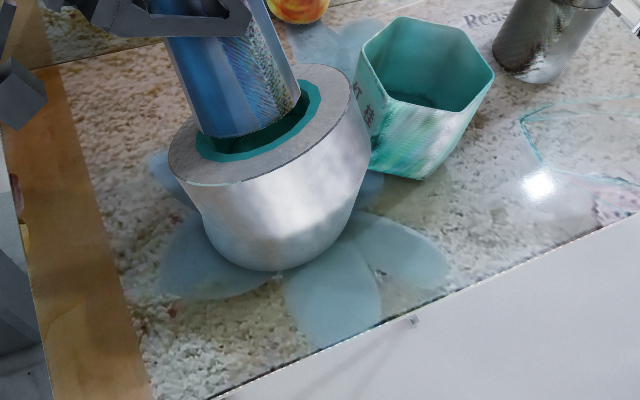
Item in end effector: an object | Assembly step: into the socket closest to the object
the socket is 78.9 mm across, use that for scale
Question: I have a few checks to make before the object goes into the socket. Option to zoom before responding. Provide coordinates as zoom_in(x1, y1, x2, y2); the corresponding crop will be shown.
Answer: zoom_in(140, 0, 380, 240)
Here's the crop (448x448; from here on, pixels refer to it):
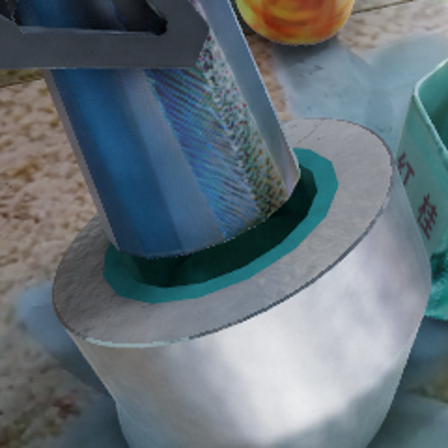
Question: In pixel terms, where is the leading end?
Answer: (204, 200)
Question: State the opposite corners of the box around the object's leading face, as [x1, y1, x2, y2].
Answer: [109, 148, 300, 260]
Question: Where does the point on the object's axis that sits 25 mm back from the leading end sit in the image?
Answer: (180, 142)
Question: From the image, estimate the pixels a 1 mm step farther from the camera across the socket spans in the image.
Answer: 1.2
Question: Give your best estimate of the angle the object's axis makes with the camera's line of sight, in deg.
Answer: 64.8
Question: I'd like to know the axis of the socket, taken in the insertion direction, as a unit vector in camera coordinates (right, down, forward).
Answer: [0.33, 0.71, 0.63]
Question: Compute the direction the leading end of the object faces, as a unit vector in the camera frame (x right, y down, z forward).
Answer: [0.27, 0.74, 0.61]
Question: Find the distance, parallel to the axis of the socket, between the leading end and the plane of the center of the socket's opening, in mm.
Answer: 4.2 mm
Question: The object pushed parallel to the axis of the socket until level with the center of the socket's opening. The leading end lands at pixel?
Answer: (208, 209)
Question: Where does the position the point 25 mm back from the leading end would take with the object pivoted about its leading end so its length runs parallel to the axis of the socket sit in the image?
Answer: (175, 145)
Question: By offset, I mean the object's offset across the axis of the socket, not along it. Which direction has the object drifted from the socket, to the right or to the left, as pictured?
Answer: It has drifted to the left.
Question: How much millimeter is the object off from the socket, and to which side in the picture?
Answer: 1.5 mm to the left
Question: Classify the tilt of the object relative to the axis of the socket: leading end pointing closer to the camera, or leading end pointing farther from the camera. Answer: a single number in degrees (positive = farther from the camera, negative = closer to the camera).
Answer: -0.9
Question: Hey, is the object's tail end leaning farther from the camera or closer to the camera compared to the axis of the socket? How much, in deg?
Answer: 0.9° farther
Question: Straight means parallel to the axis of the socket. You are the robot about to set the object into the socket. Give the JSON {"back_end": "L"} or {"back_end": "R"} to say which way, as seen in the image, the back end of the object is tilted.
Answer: {"back_end": "R"}
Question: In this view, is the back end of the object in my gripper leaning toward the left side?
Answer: No
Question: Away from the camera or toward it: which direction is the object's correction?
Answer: Toward the camera.
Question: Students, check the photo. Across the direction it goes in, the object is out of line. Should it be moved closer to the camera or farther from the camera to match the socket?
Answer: Closer
